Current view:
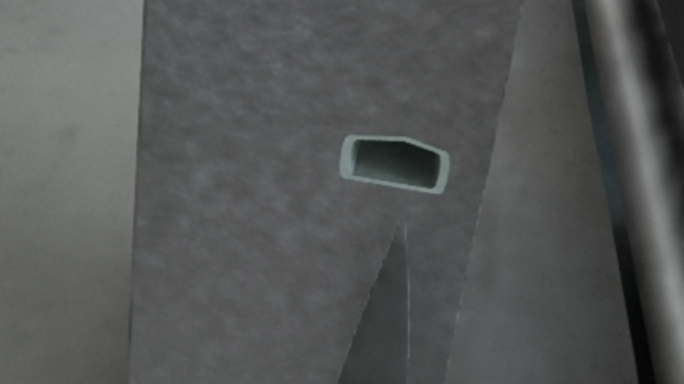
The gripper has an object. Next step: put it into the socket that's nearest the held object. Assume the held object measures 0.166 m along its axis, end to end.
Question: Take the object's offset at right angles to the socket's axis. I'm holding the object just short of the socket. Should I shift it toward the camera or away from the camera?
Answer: I should shift it away from the camera.
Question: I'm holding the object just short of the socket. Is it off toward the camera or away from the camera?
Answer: It's off toward the camera.
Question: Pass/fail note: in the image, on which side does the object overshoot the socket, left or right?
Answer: Right
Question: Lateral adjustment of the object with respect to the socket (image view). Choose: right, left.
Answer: Left
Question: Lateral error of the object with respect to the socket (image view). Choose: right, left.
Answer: Right
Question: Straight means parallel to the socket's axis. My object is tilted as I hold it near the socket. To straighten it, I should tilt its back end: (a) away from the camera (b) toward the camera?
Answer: b
